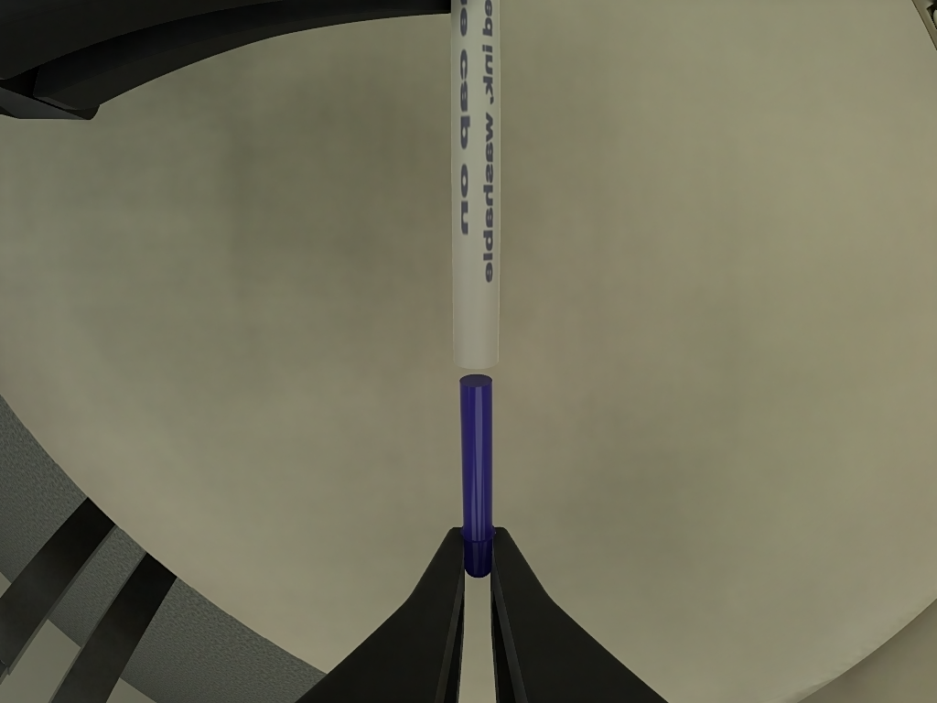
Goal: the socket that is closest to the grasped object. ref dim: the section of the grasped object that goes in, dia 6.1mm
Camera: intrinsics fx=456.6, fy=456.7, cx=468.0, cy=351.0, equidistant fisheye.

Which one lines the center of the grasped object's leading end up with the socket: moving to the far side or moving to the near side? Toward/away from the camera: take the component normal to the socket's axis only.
Far side
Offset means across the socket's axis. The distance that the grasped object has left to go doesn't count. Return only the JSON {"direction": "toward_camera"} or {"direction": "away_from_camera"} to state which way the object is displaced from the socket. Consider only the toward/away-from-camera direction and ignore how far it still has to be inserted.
{"direction": "toward_camera"}
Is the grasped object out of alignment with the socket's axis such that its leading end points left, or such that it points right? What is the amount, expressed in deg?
0.9 degrees left
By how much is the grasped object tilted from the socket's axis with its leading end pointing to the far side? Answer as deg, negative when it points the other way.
0.5
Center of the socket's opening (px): [476, 360]
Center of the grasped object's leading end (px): [475, 380]
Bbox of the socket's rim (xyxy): [457, 354, 494, 367]
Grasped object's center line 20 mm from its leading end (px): [477, 471]
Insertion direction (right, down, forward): [-0.01, -0.94, -0.34]
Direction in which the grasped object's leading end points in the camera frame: [-0.02, -0.94, -0.34]
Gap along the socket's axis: 3.1 mm
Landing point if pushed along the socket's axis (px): [475, 364]
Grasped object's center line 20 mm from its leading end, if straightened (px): [475, 470]
